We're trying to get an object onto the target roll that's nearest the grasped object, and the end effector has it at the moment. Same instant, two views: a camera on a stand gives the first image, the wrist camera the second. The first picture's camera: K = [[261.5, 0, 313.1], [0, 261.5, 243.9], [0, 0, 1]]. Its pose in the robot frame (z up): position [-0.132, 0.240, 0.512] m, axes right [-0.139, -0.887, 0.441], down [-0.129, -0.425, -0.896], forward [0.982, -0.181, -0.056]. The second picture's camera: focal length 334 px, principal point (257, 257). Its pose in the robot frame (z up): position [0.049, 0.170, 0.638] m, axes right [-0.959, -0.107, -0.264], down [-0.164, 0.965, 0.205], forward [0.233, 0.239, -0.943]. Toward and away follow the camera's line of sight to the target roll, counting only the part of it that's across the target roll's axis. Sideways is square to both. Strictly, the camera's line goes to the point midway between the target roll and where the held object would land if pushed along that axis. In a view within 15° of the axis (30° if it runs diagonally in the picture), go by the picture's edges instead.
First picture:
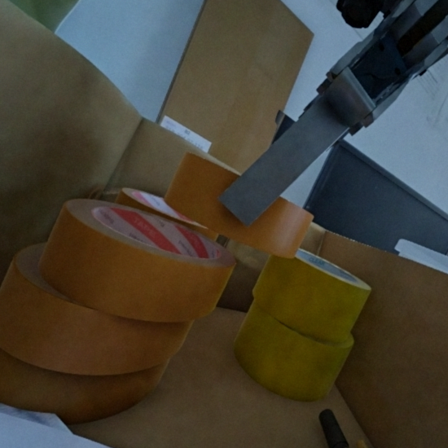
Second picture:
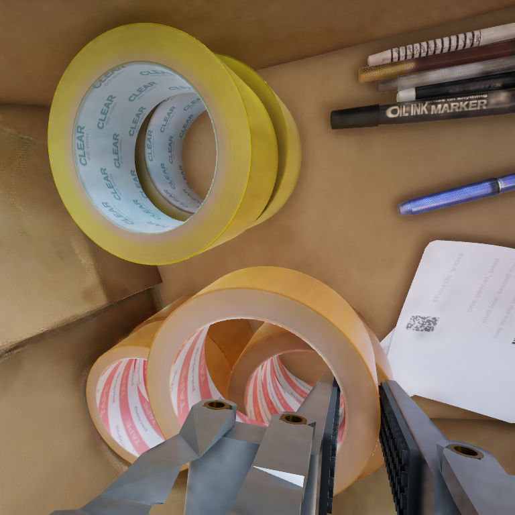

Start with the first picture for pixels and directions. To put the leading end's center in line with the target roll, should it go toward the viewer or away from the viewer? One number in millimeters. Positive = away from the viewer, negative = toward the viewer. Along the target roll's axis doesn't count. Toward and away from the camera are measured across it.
-13.8
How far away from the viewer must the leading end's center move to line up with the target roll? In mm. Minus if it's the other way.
-13.8
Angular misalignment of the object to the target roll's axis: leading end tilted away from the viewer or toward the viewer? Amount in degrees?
0°
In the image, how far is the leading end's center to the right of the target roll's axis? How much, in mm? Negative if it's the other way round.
40.7
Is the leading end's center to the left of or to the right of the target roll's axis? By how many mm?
right, 40.7 mm
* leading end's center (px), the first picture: (234, 229)
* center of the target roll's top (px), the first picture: (164, 232)
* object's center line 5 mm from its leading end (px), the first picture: (237, 223)
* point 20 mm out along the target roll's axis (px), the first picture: (176, 205)
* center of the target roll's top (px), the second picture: (307, 411)
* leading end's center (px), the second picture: (271, 361)
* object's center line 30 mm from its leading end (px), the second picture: (255, 395)
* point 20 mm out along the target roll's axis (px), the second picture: (303, 435)
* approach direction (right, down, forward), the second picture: [0.26, -0.20, 0.94]
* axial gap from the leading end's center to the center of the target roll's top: 18.8 mm
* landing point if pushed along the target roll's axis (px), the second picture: (279, 344)
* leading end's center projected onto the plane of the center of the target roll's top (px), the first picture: (224, 251)
